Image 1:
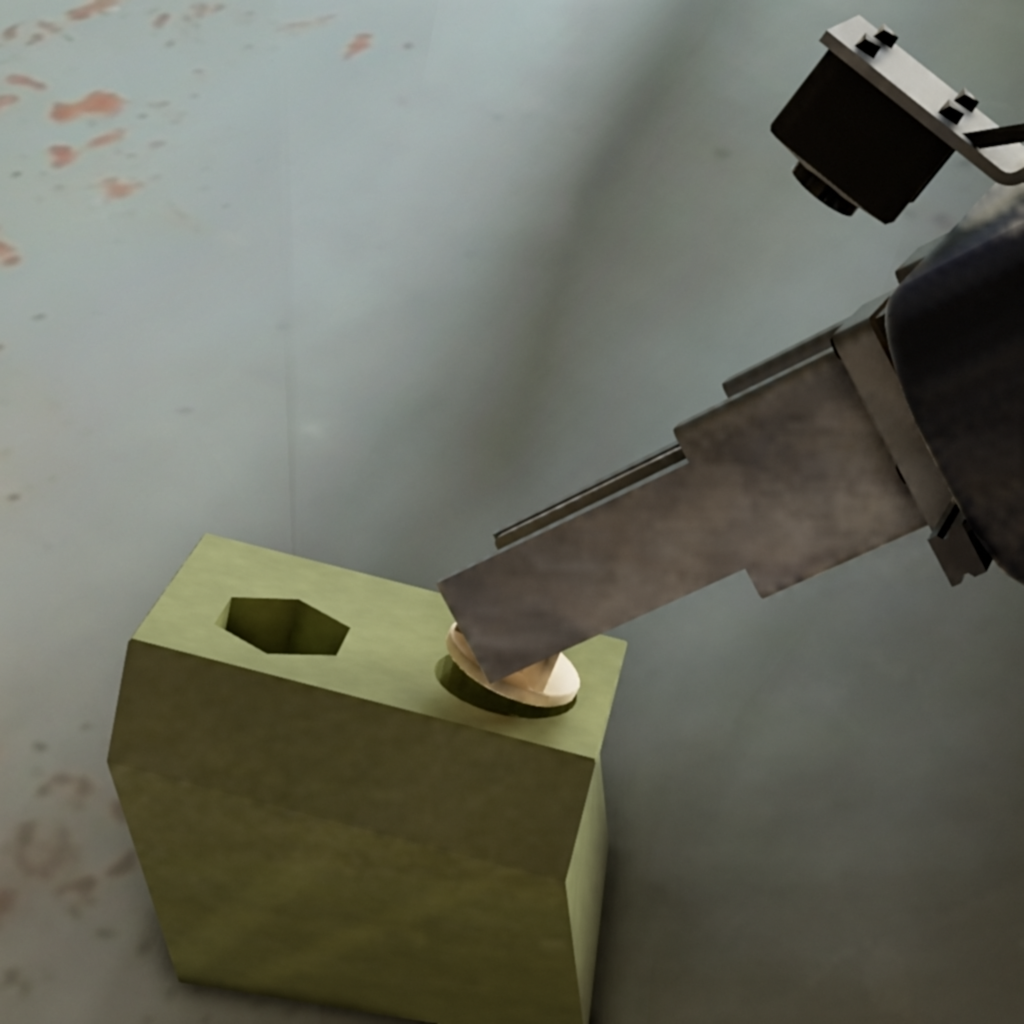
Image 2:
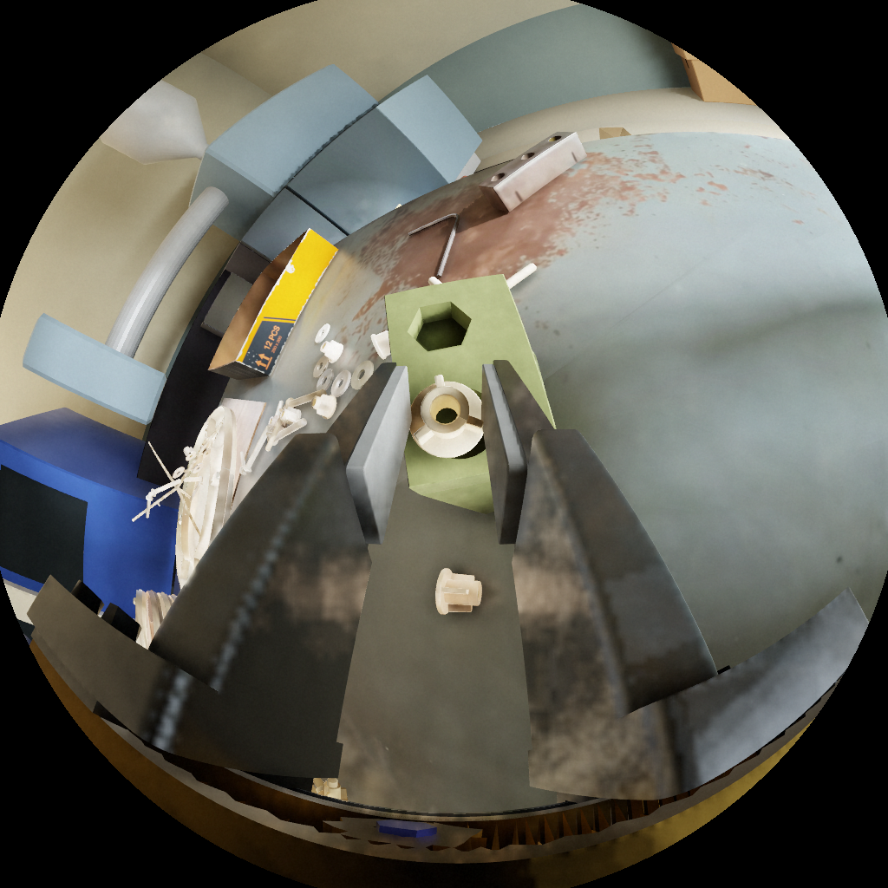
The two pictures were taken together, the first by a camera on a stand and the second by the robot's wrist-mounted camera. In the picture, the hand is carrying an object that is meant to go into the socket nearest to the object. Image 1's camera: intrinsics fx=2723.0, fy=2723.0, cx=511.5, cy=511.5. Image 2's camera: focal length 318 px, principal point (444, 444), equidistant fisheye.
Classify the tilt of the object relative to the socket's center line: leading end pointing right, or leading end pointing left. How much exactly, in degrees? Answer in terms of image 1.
11° left

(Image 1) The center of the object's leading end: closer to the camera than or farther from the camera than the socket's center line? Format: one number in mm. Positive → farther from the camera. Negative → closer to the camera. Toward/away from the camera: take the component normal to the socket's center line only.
-4

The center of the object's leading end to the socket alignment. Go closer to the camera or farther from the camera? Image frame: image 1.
farther
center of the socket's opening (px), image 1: (505, 683)
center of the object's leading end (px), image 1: (509, 667)
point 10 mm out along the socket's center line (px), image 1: (518, 631)
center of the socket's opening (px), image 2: (459, 421)
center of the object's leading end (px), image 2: (447, 419)
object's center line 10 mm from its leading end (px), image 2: (446, 414)
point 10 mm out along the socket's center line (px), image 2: (458, 411)
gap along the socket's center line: 5 mm
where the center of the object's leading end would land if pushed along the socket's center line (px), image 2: (448, 424)
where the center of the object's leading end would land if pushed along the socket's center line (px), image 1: (503, 692)
